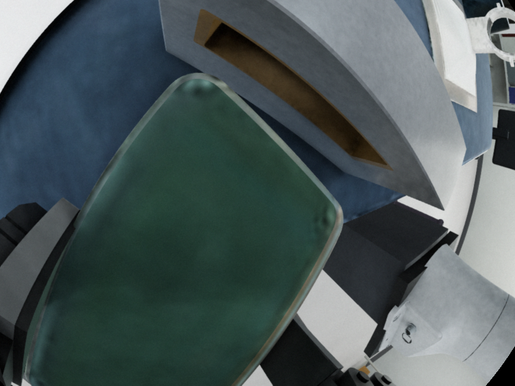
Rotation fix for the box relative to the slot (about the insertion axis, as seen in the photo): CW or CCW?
CCW
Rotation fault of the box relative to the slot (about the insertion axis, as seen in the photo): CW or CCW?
CW
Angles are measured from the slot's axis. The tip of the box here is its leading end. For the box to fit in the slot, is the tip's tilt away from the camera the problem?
Yes
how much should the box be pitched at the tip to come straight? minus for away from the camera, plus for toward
+18°
